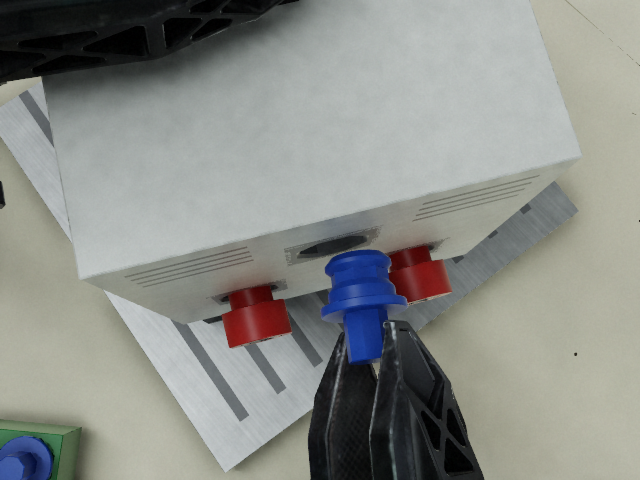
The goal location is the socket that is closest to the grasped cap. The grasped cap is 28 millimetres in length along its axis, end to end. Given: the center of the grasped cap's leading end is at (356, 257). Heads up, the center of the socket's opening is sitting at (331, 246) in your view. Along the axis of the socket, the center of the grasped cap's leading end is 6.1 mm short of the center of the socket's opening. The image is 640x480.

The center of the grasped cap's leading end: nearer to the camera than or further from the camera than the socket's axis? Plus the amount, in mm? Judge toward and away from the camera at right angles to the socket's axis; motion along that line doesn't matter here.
7.7 mm nearer
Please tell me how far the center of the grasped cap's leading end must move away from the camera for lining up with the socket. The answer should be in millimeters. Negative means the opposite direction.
7.7
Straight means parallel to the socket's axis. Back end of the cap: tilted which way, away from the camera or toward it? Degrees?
Toward the camera, 6°
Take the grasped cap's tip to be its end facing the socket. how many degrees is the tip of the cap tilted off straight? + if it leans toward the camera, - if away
-6°
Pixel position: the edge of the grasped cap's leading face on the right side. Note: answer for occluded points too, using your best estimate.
(388, 253)
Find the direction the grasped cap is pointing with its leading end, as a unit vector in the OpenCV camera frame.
[-0.12, -0.95, 0.29]
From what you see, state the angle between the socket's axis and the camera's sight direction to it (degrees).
80
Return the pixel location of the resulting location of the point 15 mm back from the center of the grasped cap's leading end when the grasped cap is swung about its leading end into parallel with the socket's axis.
(371, 311)
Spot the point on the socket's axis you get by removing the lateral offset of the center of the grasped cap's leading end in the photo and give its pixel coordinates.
(337, 266)
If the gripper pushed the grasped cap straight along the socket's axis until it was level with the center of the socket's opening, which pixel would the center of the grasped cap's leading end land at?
(351, 236)
